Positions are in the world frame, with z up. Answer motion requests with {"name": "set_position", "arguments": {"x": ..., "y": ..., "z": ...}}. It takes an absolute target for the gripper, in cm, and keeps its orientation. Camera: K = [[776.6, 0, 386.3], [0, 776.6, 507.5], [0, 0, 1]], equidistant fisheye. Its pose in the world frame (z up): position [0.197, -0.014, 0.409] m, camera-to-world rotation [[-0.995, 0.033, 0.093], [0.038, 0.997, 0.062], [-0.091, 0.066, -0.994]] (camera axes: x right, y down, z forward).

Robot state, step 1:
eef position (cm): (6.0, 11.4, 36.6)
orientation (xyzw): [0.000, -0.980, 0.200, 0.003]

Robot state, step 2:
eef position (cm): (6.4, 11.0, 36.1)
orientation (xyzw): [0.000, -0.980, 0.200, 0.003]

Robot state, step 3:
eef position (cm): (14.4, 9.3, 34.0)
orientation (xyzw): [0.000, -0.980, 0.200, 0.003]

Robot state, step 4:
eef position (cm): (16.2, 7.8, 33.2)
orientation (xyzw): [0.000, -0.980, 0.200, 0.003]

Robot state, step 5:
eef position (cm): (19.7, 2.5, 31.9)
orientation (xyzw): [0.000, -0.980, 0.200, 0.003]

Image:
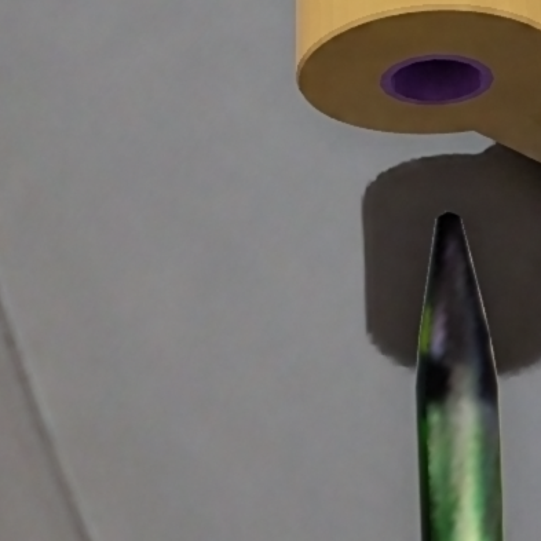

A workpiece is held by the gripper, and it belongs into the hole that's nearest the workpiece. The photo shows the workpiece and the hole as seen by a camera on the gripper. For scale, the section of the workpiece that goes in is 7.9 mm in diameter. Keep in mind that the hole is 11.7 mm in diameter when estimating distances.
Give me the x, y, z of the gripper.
(19.7, 2.5, 31.9)
